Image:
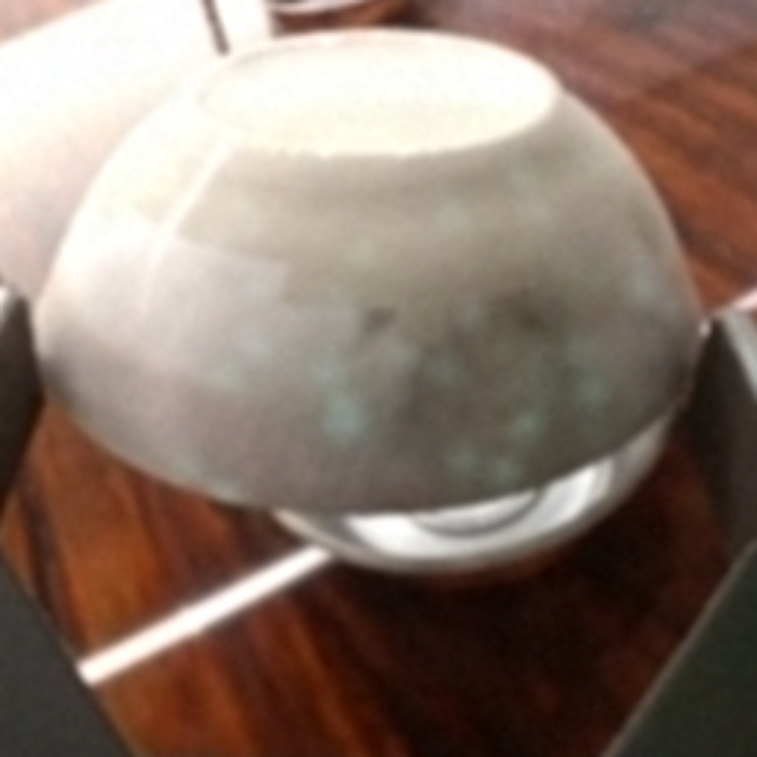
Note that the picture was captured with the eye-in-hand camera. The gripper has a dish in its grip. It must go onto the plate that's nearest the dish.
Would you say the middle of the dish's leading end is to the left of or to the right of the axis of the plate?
left
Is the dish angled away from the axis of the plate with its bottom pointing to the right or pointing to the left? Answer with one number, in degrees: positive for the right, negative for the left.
-12
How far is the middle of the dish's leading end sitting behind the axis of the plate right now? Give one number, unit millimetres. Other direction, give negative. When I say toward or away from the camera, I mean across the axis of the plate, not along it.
-6.0
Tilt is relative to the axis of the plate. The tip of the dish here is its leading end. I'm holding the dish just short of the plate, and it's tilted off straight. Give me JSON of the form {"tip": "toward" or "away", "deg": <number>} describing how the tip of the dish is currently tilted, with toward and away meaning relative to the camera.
{"tip": "toward", "deg": 7}
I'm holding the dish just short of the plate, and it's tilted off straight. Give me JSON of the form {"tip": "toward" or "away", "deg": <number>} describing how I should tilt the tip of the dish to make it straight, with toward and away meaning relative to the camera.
{"tip": "away", "deg": 7}
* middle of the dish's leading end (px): (371, 288)
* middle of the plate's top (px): (452, 386)
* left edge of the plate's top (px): (236, 434)
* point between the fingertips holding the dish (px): (368, 296)
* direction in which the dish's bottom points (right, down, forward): [0.01, 0.85, 0.52]
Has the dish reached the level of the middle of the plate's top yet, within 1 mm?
no
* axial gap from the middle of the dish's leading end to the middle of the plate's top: 29.3 mm
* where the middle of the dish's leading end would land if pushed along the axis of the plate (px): (405, 422)
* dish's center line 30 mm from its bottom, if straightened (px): (327, 114)
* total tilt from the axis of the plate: 14 degrees
